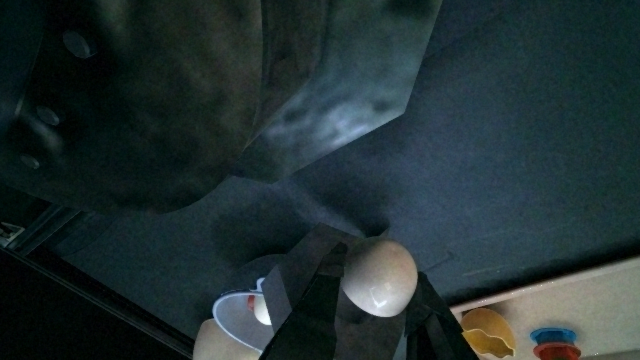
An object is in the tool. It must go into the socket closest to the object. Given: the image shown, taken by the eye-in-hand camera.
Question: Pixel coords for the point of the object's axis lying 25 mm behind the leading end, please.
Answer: (393,253)
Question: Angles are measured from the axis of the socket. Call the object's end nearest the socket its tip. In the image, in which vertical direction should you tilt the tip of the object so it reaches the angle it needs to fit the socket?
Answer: Up
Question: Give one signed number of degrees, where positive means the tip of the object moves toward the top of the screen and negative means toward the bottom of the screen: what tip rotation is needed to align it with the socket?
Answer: 13
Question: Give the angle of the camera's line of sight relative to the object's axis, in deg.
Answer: 42°
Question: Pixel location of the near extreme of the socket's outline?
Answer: (326,304)
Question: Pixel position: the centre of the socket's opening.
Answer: (349,288)
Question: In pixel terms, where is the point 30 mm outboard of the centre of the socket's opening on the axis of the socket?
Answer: (379,265)
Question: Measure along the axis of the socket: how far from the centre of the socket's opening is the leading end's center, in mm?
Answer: 19.4 mm
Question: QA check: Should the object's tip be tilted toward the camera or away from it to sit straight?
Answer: The tip should be tilted 4° toward the camera.
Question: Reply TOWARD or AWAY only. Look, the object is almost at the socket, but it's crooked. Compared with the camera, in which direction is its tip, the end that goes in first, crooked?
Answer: AWAY
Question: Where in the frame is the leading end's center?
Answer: (373,282)
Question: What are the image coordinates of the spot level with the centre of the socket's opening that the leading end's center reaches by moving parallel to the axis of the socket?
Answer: (353,295)
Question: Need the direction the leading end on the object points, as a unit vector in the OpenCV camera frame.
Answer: [-0.28, 0.76, 0.59]
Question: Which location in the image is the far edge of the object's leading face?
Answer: (393,266)
